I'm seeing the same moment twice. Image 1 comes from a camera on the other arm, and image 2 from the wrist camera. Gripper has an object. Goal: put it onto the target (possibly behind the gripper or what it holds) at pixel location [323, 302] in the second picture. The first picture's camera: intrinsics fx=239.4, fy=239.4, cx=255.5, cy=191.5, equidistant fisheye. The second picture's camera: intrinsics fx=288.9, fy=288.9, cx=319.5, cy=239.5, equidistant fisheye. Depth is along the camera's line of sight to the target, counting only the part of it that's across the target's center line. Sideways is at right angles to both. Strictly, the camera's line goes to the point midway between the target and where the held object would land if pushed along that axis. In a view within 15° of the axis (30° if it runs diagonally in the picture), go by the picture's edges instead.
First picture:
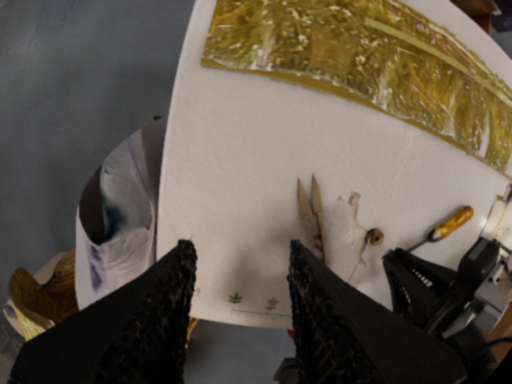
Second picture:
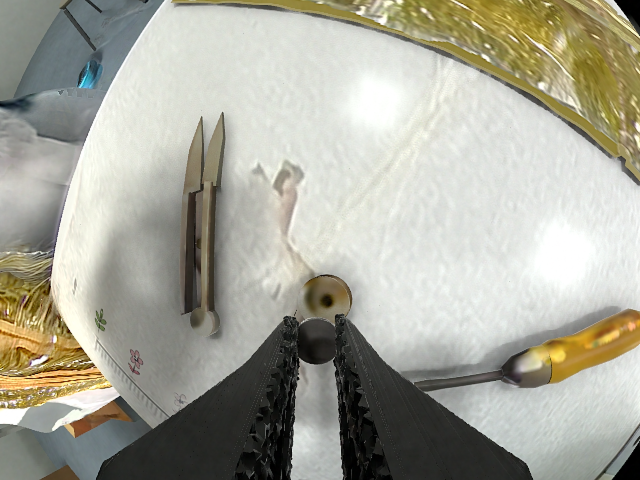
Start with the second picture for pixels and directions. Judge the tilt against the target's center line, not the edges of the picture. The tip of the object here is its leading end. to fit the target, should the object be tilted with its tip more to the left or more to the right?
right

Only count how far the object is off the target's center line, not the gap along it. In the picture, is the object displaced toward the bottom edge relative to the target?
Yes

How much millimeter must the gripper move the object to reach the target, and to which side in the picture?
3.6 mm to the left
